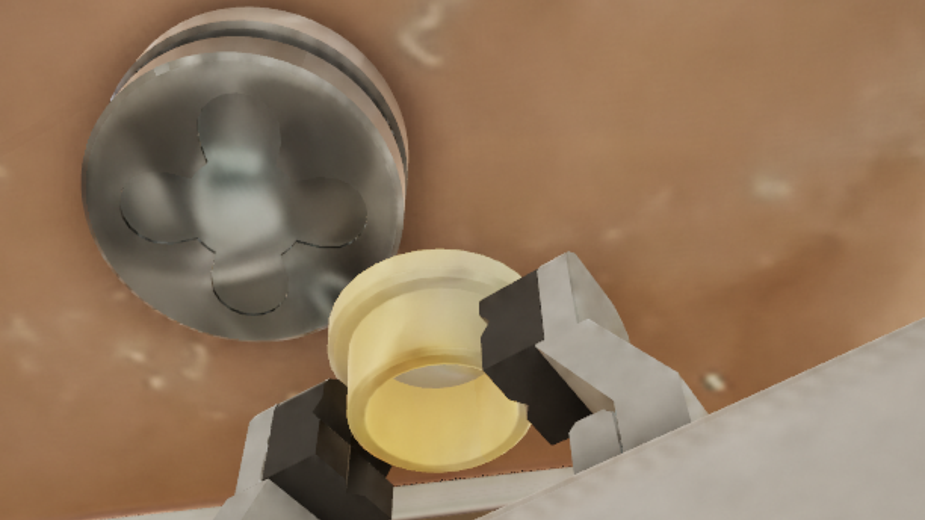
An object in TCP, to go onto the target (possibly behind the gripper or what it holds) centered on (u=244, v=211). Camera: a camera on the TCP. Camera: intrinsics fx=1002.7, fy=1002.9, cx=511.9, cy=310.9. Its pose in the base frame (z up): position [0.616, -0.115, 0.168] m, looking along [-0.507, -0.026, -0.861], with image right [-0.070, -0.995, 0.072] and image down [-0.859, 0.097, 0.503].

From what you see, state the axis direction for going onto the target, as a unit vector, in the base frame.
[0.00, 0.00, -1.00]

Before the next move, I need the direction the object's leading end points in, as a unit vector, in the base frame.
[0.23, 0.01, -0.97]

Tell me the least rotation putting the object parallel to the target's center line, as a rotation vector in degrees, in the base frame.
[-1, 13, 0]

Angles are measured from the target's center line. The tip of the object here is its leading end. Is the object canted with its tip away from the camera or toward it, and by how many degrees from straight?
Tip toward the camera, 12°

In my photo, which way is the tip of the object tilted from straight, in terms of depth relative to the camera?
Toward the camera

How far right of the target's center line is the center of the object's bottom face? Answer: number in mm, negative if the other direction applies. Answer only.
32.4

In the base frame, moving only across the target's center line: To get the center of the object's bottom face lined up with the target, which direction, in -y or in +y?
+y

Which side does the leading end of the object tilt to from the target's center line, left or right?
left

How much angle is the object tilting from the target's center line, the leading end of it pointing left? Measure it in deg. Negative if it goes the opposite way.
5

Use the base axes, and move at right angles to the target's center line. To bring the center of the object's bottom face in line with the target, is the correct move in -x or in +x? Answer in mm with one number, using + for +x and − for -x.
18.7

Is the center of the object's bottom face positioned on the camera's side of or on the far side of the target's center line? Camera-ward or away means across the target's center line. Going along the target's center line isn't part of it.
far side

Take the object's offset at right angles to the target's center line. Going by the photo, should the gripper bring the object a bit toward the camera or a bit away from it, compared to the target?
A bit toward the camera, 9.7 mm.
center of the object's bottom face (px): [437, 331]
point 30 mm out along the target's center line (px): [208, 306]
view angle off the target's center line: 26 degrees
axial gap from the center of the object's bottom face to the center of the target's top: 11.1 mm
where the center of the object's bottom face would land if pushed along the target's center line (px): [436, 296]
